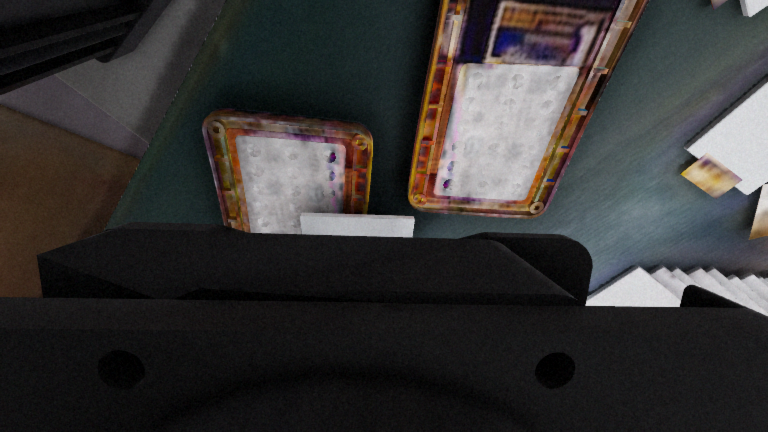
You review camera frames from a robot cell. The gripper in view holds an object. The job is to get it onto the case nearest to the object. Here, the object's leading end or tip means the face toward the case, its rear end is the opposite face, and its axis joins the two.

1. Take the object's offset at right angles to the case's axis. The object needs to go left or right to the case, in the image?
Left
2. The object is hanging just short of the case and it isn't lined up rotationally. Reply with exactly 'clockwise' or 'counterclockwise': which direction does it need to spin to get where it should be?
clockwise
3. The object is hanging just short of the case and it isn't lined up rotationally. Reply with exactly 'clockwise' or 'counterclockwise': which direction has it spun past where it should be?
counterclockwise
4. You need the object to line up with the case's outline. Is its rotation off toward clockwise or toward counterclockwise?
It's off toward counterclockwise.
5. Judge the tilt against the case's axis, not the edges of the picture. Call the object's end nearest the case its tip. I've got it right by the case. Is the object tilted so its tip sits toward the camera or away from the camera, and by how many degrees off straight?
Tip away from the camera, 5°
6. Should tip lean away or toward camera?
toward
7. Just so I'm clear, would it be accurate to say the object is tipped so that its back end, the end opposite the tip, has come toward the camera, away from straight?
Yes
